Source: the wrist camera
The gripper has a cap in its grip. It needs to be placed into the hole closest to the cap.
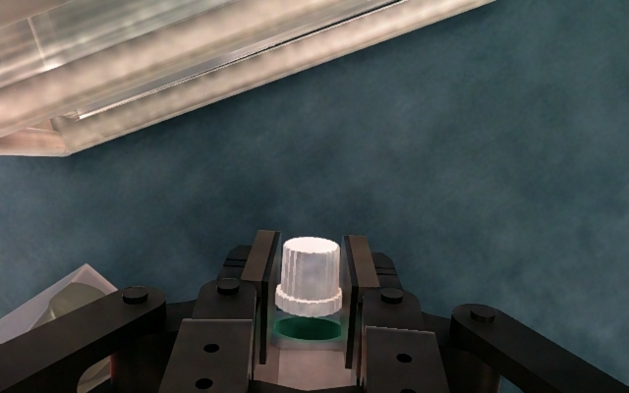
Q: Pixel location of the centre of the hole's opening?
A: [309, 327]
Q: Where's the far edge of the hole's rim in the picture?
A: [309, 317]
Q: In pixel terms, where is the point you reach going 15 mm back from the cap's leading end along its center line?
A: [311, 252]
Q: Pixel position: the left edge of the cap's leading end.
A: [274, 301]
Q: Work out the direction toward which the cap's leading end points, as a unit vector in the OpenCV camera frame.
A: [-0.05, 0.98, 0.20]
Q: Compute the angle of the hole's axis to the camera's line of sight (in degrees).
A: 72°
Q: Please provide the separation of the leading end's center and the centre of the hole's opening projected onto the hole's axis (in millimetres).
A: 9 mm
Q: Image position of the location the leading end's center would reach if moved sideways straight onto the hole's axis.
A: [310, 298]
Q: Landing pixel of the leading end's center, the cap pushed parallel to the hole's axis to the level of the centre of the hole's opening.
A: [306, 333]
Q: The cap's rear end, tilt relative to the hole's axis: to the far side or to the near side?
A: Near side
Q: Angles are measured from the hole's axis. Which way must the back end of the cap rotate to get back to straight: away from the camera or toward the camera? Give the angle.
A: Away from the camera, 8°
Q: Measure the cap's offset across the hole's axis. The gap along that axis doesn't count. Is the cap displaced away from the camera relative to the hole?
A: No
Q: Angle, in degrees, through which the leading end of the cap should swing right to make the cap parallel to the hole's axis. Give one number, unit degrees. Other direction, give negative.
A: -1
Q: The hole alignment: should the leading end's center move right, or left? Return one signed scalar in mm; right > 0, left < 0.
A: 1
